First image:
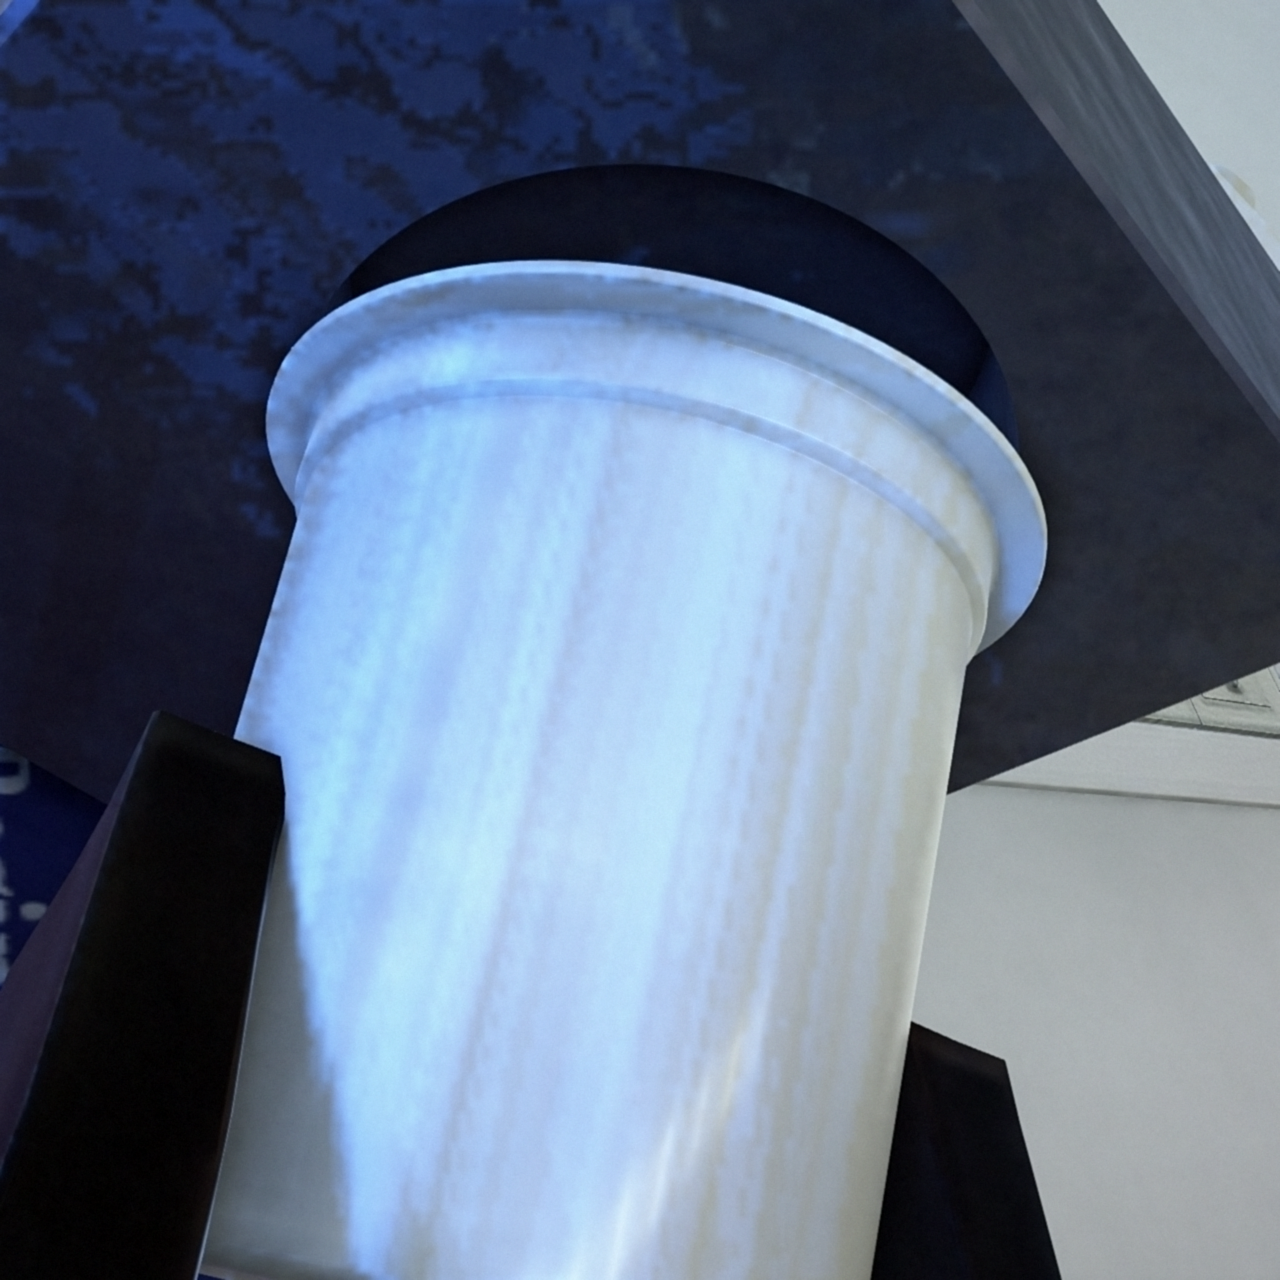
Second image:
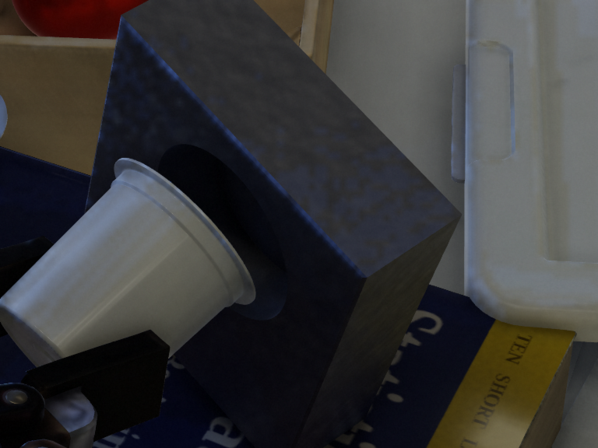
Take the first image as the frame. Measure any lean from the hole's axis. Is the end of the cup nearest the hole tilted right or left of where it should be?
right
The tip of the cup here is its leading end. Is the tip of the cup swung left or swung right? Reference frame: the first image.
It's swung right.
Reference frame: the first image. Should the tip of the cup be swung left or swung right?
It should be swung left.
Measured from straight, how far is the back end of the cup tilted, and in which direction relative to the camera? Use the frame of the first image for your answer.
16°, away from the camera
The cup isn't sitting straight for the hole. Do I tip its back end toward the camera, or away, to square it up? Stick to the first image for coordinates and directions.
Toward
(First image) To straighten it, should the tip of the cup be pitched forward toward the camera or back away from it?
The tip should be pitched back away from the camera.
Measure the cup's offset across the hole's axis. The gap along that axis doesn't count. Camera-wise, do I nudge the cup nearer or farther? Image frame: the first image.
farther
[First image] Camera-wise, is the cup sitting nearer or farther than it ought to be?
nearer
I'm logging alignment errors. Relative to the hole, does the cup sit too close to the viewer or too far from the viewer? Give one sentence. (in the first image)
It sits too close to the viewer.
